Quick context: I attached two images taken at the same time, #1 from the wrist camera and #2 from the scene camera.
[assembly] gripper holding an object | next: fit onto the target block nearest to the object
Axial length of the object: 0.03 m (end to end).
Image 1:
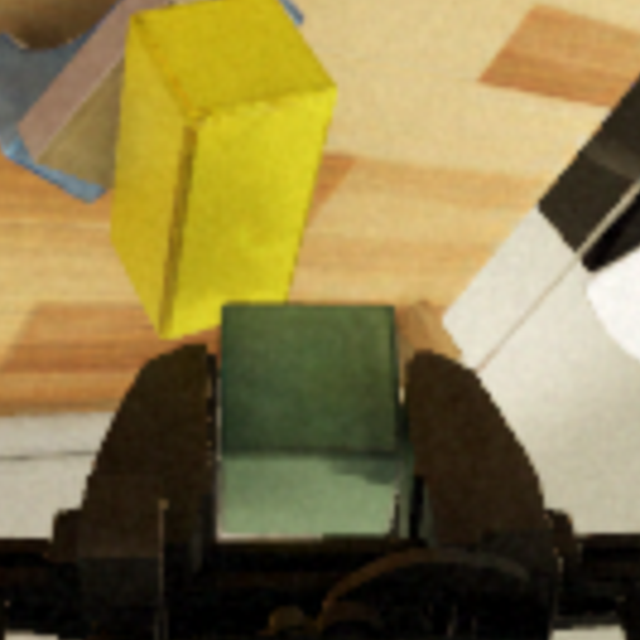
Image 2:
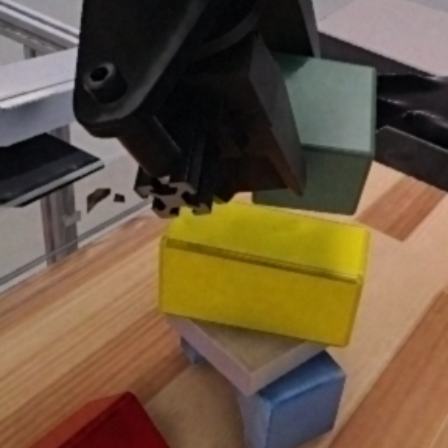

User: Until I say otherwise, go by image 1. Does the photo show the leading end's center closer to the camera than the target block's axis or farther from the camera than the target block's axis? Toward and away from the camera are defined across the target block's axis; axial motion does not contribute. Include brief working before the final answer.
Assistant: Image 1: leading end at (304, 347), target block at (246, 226)
Image 2: leading end at (307, 168), target block at (272, 232)
Let g be the gap along the axis, d the offset away from image 1's camera, and s the offset to the right in image 1
s ≈ -2.0 mm
In image 1 it looks 23.5 mm out along the axis: 0.82 g + 0.57 d = 23.5
In image 2 it looks 7.4 mm across the axis (right is positive): 0.94 d - 0.34 s = 7.4
Solving: g = 23.7 mm, d = 7.1 mm
Answer: farther

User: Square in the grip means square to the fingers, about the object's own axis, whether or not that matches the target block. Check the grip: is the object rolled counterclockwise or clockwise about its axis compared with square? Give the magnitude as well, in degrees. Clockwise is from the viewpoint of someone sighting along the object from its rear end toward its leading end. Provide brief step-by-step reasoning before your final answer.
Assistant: Across its leading end, its midline runs from (220, 347) to (388, 348)
Square in the fingers, that would run from (220, 347) to (388, 347)
So it's rolled about 1° clockwise
Answer: 1° clockwise

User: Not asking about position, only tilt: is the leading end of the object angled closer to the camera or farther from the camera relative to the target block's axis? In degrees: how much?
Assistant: 9° farther

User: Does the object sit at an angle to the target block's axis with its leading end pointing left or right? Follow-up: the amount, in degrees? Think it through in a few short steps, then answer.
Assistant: Leading end at (304, 347)
20 mm back along its center line: (307, 446)
If it were straight, that would be at (357, 437)
The difference has a component of 47.7 px left
At about 5.94 px/mm, that's 47.7 / 5.94 = 8.0 mm
Its rear end leans asin(8.0 / 20) = 24° that way, so its leading end points right
Answer: 24° right

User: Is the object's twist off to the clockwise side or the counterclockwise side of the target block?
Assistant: counterclockwise

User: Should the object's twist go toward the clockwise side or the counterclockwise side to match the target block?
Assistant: clockwise
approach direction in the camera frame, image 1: [-0.46, -0.73, 0.50]
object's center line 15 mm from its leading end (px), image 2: (313, 136)
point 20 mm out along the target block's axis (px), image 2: (279, 176)
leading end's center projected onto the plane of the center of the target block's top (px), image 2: (296, 234)
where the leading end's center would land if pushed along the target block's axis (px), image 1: (248, 250)
